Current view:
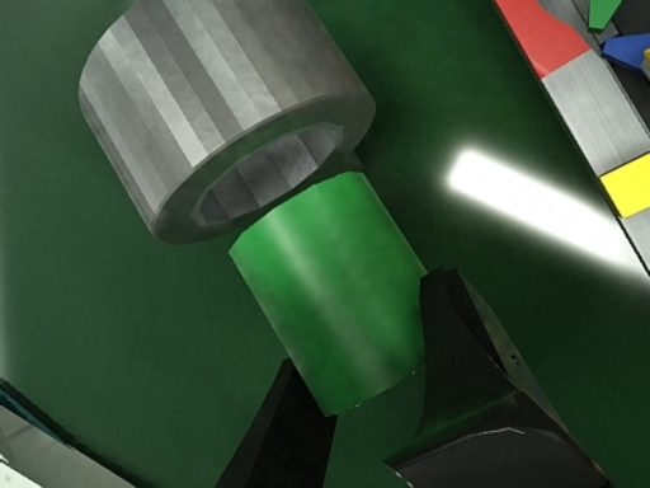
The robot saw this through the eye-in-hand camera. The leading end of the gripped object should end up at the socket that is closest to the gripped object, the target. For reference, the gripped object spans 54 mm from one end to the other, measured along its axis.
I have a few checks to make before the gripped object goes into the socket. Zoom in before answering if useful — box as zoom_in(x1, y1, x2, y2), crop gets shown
zoom_in(110, 120, 470, 480)
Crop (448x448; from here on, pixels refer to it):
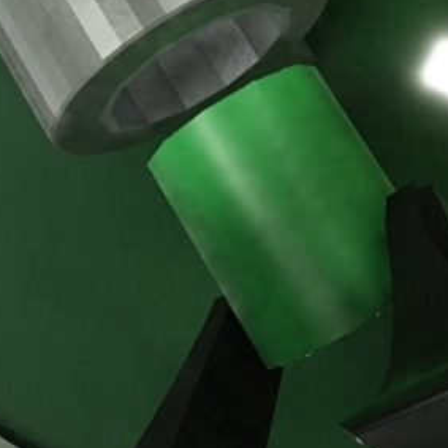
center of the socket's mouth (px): (199, 72)
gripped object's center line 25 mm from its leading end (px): (286, 206)
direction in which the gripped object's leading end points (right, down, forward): [-0.52, -0.84, 0.13]
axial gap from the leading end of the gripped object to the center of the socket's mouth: 13.2 mm
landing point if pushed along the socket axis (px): (205, 75)
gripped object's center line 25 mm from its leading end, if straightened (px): (286, 205)
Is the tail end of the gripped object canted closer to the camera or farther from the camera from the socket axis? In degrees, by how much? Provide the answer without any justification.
0°
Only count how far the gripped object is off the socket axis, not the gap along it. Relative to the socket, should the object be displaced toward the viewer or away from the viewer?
Toward the viewer
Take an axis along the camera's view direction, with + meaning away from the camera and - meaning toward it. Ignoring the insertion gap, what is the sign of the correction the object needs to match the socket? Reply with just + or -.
-
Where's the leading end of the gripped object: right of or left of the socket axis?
right
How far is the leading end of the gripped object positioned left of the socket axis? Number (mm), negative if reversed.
-0.8
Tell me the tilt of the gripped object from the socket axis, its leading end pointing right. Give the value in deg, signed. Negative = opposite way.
0
